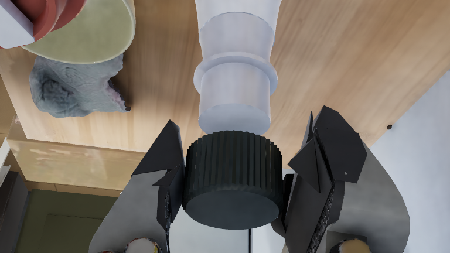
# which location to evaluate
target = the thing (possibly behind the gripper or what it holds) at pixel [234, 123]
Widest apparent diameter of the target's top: 73 px
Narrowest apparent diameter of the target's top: 38 px
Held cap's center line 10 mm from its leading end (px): [233, 184]
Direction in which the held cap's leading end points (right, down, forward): [0.04, -0.81, 0.58]
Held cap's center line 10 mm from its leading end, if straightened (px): [233, 185]
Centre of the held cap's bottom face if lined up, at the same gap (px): [233, 164]
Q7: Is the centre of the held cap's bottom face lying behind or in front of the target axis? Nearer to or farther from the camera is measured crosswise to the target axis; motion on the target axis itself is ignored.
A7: In front
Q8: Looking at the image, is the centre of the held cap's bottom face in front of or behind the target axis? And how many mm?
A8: In front, 5.1 mm
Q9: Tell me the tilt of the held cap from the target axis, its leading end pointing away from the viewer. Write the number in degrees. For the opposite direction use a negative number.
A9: +4
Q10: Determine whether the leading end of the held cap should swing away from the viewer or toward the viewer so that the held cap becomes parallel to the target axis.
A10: Toward
